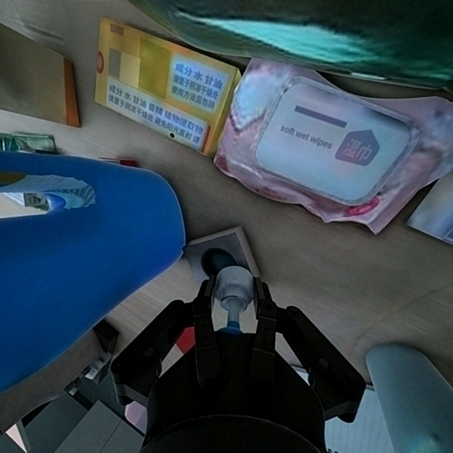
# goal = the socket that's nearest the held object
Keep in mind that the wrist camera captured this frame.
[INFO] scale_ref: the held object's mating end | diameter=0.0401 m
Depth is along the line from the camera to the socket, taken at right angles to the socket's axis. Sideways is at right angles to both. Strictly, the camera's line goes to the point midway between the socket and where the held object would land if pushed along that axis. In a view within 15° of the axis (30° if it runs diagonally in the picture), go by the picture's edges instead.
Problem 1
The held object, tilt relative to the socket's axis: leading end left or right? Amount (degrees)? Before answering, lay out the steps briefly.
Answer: Leading end at [234, 279]
50 mm back along its center line: [233, 323]
If it were straight, that would be at [217, 313]
The difference has a component of 18.8 px right
At about 1.21 px/mm, that's 18.8 / 1.21 = 15.5 mm
Its rear end leans asin(15.5 / 50) = 18° that way, so its leading end points left
So: left, 18 degrees
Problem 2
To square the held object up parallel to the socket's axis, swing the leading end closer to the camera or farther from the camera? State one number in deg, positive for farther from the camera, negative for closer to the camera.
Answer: +1
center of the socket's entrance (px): [218, 265]
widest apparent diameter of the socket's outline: 36 px
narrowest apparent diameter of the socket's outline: 29 px
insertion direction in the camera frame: [0.33, -0.29, 0.90]
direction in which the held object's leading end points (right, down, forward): [0.06, -0.46, 0.89]
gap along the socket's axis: 6.5 mm
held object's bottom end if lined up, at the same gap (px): [216, 268]
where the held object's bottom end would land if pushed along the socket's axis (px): [236, 276]
